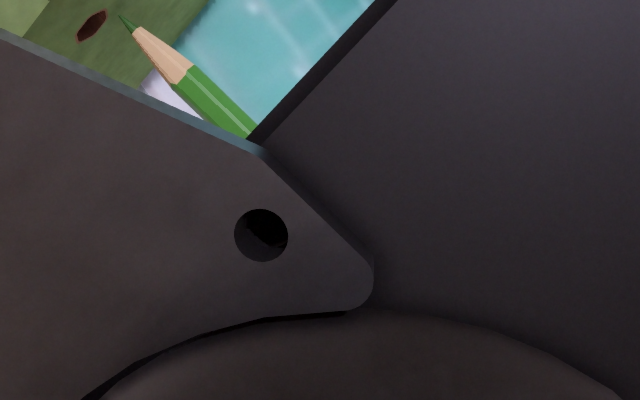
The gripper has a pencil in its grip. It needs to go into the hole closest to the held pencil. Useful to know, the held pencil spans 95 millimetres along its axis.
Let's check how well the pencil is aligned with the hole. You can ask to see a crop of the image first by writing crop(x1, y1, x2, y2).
crop(50, 0, 230, 180)
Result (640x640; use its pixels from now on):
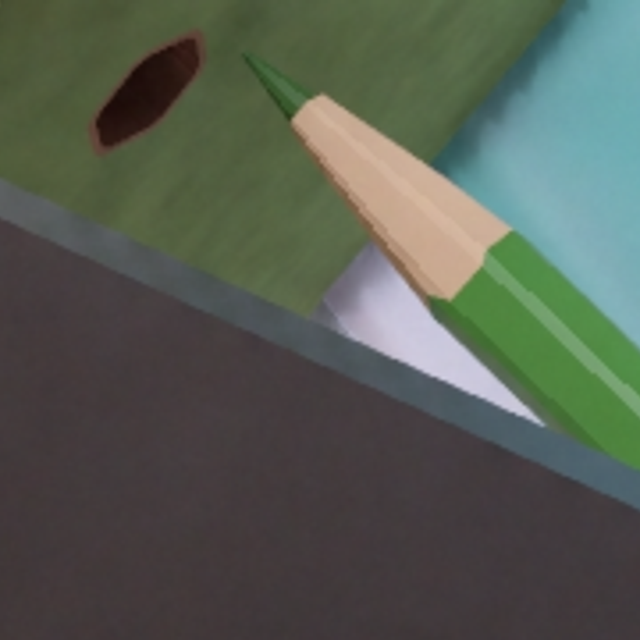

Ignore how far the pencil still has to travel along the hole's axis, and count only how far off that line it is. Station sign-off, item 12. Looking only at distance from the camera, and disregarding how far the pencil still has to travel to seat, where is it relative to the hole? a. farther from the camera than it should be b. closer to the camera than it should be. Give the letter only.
a

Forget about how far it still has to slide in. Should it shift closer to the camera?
Yes

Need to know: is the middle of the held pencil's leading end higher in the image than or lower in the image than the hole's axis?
Higher

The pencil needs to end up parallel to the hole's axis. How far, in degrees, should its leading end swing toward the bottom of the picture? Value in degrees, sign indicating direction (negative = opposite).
0.7
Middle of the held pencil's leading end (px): [245, 53]
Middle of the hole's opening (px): [148, 93]
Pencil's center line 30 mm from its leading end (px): [591, 385]
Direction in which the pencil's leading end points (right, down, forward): [-0.72, -0.69, -0.08]
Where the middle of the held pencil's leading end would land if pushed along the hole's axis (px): [222, 31]
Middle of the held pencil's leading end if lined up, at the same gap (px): [172, 115]
